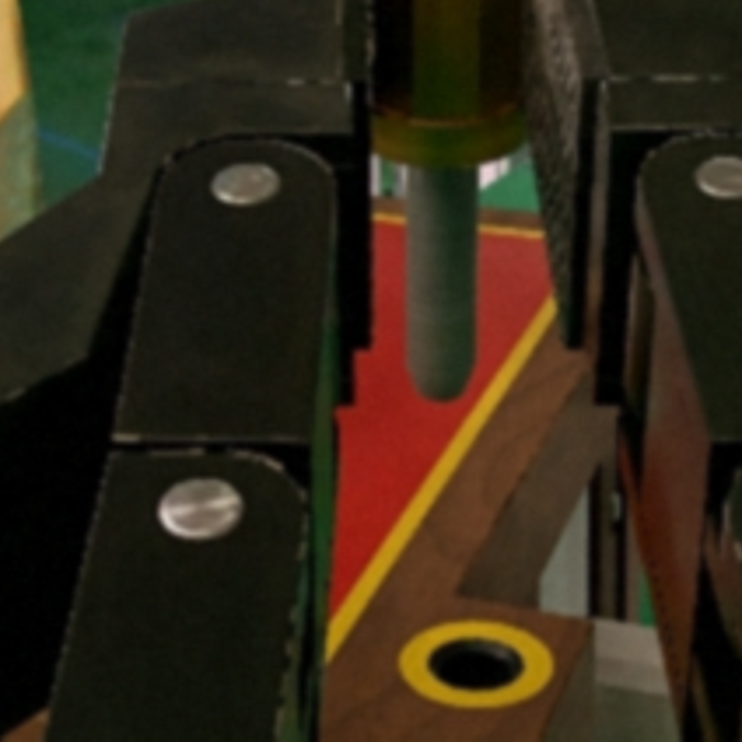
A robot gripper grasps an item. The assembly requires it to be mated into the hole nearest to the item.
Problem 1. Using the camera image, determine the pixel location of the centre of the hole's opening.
(475, 663)

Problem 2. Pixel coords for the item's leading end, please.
(440, 391)

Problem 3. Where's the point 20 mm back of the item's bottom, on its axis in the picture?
(442, 178)

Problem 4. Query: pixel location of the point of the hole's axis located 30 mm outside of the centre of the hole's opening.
(472, 340)

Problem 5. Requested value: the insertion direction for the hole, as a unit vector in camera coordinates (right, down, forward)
[0.04, 0.96, 0.29]

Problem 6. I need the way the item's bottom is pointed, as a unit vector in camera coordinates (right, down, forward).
[0.02, 0.92, 0.38]

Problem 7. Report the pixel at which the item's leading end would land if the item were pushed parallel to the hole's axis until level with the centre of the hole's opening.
(444, 625)

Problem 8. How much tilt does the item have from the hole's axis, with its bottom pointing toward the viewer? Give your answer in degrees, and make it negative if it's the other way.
-5

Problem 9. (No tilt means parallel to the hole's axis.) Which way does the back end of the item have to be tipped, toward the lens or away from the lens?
Away from the lens

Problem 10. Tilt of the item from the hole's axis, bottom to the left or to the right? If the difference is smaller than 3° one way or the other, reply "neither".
neither

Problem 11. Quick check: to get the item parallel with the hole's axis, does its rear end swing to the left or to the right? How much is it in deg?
Left, 1°

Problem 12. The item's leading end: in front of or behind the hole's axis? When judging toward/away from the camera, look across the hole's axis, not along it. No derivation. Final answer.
Behind

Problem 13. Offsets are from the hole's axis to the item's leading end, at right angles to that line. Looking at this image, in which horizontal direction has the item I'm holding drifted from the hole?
To the left.

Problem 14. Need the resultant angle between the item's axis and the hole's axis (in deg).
5°

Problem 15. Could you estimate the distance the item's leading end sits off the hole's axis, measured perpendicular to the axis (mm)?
6.4 mm
